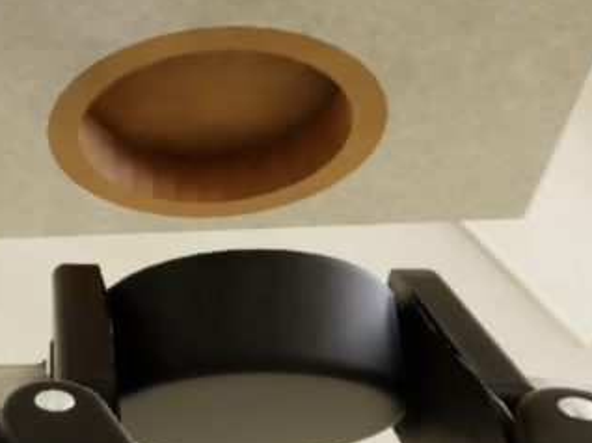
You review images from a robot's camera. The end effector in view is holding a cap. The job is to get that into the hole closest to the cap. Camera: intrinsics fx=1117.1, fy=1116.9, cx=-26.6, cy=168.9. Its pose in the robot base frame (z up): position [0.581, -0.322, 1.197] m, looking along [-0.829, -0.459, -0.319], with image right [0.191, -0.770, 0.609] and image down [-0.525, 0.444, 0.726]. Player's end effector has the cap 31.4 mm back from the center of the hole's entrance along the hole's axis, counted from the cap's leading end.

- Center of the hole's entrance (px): [213, 133]
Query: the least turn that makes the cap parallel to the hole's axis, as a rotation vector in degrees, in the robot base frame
[-1, 3, -2]
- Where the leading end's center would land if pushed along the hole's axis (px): [224, 131]
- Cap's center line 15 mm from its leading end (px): [247, 405]
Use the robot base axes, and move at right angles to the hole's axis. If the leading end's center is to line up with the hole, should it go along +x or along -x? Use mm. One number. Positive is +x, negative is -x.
-1
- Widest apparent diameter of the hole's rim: 274 px
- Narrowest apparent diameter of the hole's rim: 152 px
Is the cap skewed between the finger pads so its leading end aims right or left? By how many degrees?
0 deg
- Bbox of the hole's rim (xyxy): [79, 49, 353, 202]
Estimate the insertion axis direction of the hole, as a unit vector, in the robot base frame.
[0.00, -0.66, -0.75]
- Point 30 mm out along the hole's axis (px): [226, 299]
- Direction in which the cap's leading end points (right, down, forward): [0.04, -0.87, 0.49]
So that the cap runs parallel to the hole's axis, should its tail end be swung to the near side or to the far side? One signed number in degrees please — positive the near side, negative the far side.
4
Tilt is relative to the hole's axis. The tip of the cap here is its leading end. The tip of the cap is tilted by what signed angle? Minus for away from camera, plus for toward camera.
+4°
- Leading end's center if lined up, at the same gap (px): [226, 308]
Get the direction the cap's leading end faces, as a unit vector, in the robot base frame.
[0.06, -0.64, -0.77]
